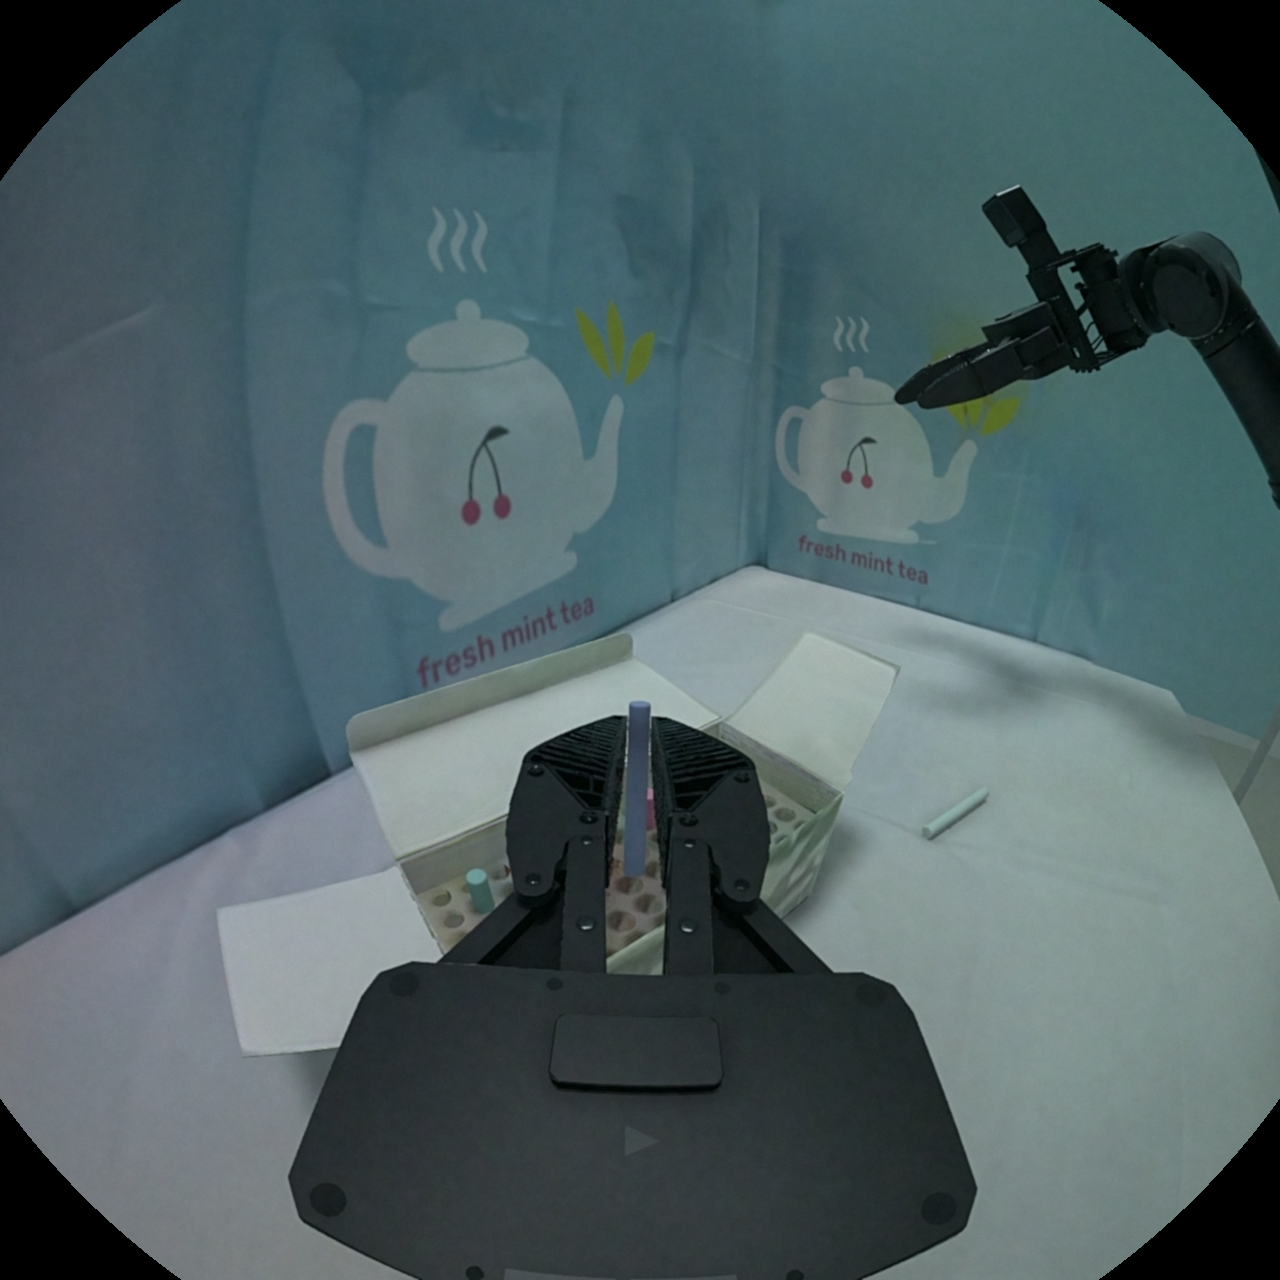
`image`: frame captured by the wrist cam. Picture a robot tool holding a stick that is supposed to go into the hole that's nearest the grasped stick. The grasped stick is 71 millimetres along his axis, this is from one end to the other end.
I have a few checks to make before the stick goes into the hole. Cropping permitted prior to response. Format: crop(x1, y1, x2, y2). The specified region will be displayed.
crop(560, 800, 690, 930)
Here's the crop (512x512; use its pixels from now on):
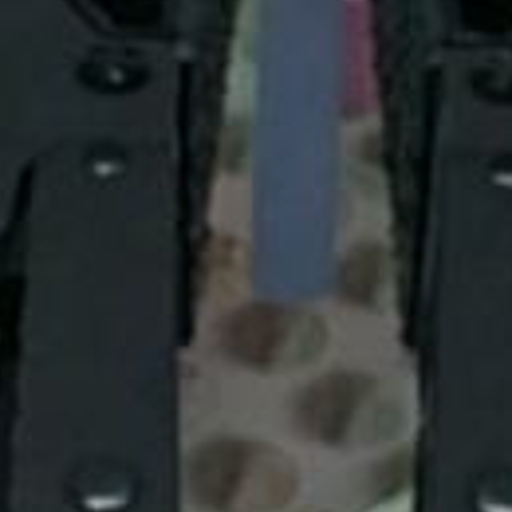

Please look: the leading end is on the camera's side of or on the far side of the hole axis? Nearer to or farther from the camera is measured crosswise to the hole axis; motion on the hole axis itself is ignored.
far side

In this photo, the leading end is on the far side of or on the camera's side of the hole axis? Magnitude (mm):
far side, 3.8 mm

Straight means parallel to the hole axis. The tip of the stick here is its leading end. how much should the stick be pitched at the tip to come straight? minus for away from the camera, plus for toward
-17°

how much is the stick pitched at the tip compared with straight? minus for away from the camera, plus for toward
+17°
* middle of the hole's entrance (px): (287, 337)
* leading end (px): (290, 281)
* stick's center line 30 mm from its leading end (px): (300, 22)
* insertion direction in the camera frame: [-0.02, 0.90, 0.43]
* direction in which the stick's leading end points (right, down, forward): [-0.03, 0.99, 0.14]
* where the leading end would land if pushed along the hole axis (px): (290, 309)
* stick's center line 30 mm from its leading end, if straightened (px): (295, 75)
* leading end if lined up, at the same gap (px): (287, 310)
